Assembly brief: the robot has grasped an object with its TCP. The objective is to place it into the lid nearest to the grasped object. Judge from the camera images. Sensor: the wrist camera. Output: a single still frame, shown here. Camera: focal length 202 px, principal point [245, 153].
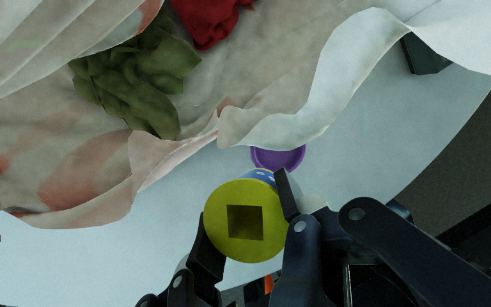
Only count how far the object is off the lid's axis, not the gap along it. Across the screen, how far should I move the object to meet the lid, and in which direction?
21.5 mm to the right
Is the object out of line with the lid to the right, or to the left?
left
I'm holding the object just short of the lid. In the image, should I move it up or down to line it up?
up
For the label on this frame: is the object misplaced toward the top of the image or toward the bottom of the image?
Bottom
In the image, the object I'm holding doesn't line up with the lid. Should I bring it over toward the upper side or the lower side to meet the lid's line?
upper
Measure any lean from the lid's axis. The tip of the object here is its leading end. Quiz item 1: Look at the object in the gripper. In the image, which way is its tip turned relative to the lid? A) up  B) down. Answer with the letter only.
B
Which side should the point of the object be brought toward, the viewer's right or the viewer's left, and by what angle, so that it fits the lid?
The viewer's left, 17°
